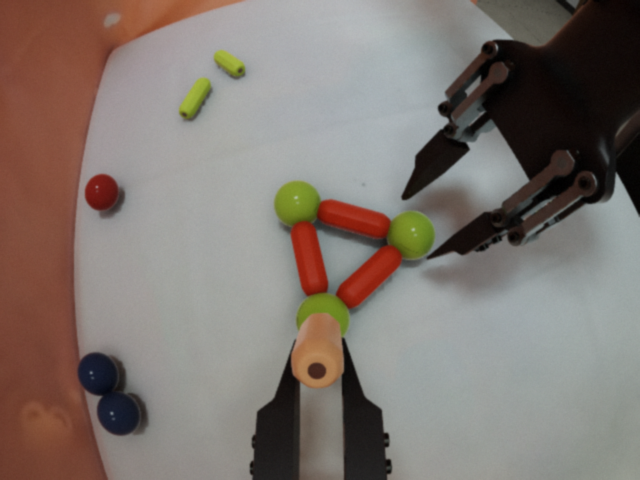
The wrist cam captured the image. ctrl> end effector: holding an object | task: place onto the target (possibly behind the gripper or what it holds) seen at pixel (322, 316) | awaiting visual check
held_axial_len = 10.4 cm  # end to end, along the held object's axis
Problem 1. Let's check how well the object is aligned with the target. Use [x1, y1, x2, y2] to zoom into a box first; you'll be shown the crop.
[270, 260, 370, 360]
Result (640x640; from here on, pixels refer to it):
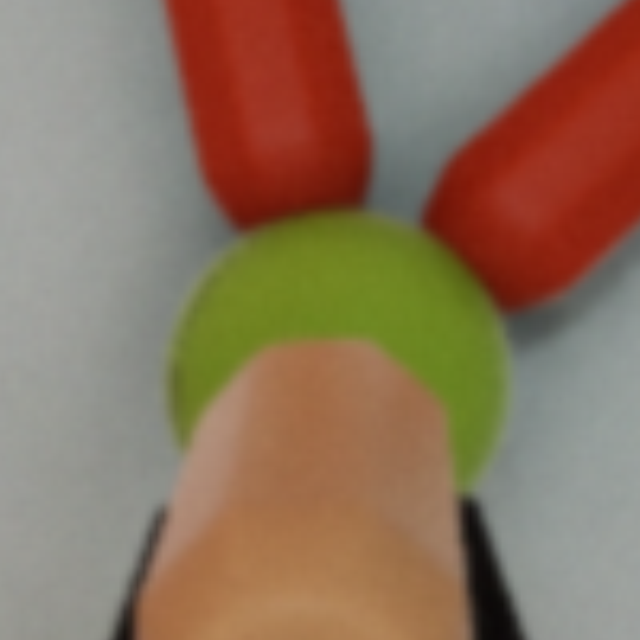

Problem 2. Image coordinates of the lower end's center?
[335, 352]

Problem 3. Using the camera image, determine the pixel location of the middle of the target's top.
[332, 361]

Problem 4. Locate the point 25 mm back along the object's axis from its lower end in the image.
[326, 431]

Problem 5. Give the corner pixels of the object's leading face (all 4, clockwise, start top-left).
[323, 188], [502, 341], [346, 510], [168, 361]

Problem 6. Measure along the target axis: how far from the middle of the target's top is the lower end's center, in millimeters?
Hard to tell when looking along the axis: roughly 0 to 17 mm. A look from the side would settle it.

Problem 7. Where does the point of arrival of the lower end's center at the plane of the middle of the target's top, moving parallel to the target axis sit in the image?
[337, 363]

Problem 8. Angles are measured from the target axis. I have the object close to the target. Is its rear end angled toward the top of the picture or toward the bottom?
Bottom

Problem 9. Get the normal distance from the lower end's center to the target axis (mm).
0.5 mm

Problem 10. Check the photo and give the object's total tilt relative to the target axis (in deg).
21 degrees
